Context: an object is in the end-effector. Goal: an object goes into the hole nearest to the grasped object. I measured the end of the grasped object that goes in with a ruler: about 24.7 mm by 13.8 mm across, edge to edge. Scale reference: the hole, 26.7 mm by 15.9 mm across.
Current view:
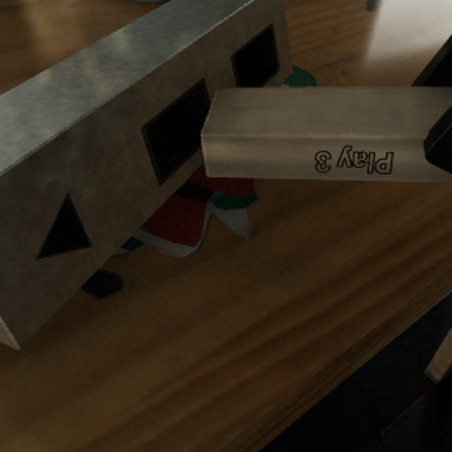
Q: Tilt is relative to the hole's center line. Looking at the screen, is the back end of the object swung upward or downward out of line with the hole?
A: upward

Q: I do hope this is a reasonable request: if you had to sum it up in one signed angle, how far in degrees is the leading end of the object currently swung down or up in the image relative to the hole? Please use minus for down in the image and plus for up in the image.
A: -5.3°

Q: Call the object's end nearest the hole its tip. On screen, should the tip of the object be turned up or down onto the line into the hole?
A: up

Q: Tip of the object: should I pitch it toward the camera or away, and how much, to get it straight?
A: Away, 20.7°

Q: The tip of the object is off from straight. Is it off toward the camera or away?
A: toward

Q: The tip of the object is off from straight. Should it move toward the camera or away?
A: away
